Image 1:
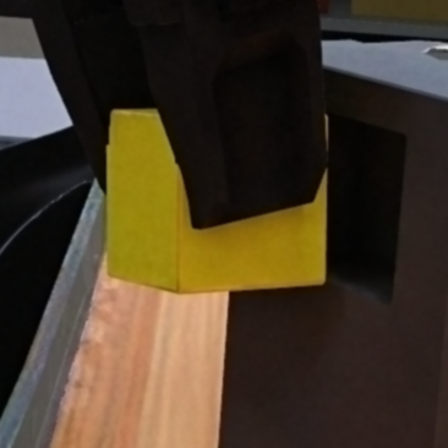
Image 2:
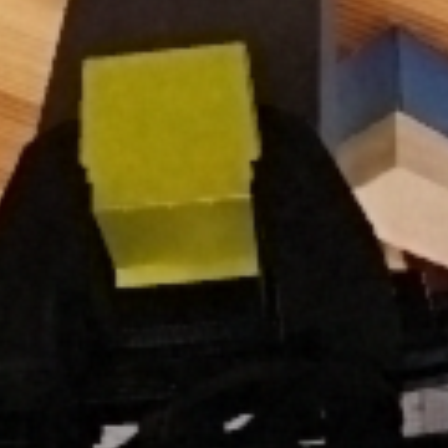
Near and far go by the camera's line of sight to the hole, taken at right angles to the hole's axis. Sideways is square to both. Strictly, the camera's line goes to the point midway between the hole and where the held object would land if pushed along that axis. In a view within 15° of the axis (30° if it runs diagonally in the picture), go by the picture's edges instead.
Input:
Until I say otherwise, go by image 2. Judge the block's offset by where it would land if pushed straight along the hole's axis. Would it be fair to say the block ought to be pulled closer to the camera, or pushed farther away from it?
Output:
pushed
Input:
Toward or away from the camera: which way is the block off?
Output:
Toward the camera
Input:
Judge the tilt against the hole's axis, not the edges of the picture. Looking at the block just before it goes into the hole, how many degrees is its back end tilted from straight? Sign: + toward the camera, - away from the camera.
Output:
+5°
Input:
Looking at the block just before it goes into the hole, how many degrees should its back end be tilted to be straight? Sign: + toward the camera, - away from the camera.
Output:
-5°
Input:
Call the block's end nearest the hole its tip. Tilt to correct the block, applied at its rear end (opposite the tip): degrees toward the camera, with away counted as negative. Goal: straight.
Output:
-5°
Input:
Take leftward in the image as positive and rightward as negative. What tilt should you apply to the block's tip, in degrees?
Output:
-7°
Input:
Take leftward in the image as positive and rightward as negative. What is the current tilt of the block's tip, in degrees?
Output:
7°
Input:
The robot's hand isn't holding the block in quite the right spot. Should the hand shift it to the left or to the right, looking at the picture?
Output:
It should shift it to the left.
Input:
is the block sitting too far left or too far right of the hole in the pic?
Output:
too far right
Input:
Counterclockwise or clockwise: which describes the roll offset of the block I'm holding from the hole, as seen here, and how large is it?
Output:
Counterclockwise, 8°.
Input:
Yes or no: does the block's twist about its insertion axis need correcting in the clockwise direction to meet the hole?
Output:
Yes
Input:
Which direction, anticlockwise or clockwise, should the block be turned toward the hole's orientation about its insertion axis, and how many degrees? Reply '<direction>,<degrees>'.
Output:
clockwise,8
